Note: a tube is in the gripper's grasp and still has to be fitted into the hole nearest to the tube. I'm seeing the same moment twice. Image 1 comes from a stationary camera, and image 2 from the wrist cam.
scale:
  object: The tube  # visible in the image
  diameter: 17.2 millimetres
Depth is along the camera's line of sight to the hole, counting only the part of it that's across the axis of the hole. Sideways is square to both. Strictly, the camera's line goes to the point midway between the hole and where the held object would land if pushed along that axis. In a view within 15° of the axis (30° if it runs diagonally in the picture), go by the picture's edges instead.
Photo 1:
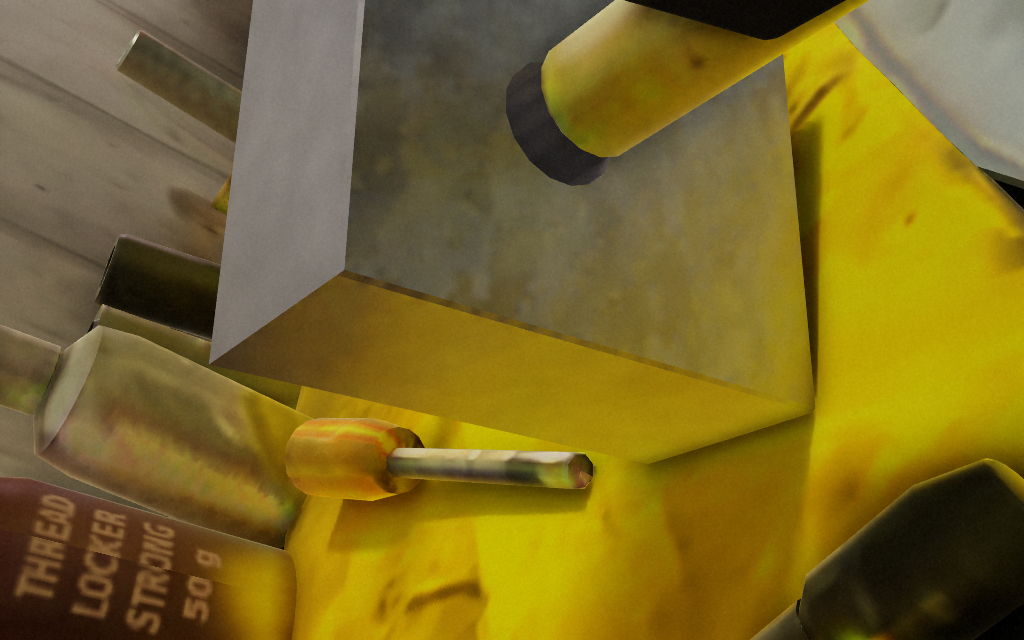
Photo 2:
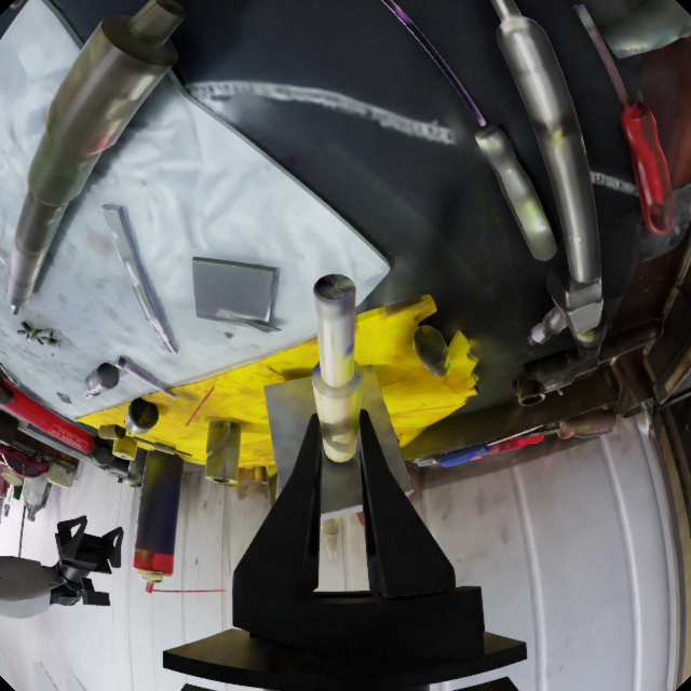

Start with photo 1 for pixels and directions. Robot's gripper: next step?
It's lined up and straight, so push it straight in.
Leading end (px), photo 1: (587, 101)
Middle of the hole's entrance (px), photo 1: (560, 123)
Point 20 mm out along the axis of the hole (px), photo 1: (655, 56)
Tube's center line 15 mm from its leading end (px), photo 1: (662, 49)
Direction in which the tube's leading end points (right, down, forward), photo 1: [-0.60, 0.31, 0.74]
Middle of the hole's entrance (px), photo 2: (340, 450)
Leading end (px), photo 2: (340, 447)
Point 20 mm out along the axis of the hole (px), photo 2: (340, 438)
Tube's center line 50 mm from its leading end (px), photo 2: (338, 409)
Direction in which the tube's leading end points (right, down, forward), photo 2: [0.00, 0.58, 0.81]
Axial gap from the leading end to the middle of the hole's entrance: 6 mm
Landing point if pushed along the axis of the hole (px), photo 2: (340, 450)
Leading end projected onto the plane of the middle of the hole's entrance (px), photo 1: (559, 121)
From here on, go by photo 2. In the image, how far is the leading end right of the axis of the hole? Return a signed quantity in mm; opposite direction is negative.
0
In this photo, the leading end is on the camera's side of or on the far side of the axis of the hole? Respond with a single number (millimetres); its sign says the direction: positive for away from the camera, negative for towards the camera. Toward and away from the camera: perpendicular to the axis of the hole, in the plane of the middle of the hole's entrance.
0
